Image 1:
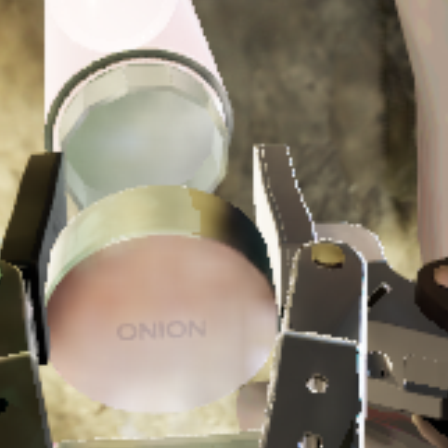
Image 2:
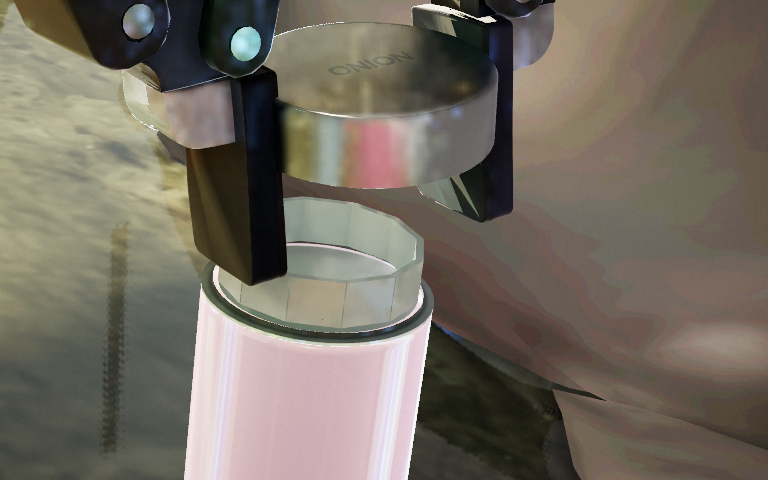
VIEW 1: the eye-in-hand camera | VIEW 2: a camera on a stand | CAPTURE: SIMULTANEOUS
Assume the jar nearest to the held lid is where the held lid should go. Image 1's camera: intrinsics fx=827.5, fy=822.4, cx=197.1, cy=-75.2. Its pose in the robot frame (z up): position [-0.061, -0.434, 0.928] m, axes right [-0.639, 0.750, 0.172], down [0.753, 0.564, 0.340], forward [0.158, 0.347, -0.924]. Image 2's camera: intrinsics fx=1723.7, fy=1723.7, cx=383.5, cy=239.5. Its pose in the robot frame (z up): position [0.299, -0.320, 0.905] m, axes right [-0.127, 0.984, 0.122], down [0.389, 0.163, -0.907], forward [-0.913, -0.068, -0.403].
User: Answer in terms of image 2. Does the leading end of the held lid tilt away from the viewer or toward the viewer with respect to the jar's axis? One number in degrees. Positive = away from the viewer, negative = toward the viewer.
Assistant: +4
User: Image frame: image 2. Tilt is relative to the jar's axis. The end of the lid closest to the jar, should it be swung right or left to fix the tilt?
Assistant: It should be swung left.
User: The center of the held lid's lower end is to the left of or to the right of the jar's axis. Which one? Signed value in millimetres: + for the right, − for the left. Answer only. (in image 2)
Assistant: +5
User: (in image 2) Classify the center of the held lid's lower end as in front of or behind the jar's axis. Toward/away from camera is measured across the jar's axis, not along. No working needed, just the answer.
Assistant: In front
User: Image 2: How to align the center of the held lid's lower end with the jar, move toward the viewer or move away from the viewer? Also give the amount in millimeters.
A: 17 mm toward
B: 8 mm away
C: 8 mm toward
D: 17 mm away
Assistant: B
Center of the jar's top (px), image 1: [145, 159]
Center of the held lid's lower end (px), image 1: [160, 276]
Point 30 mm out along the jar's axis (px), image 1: [164, 257]
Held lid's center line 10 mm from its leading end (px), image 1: [160, 316]
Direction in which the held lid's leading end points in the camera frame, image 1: [-0.05, -0.35, 0.94]
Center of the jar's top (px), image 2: [324, 237]
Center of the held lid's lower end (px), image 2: [368, 134]
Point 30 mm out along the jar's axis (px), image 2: [343, 82]
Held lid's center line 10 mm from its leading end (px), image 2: [369, 80]
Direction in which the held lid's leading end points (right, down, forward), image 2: [-0.03, 0.88, 0.47]
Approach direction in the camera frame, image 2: [-0.12, 0.91, 0.40]
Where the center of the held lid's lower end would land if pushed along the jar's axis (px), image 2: [352, 259]
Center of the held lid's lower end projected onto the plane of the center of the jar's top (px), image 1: [145, 196]
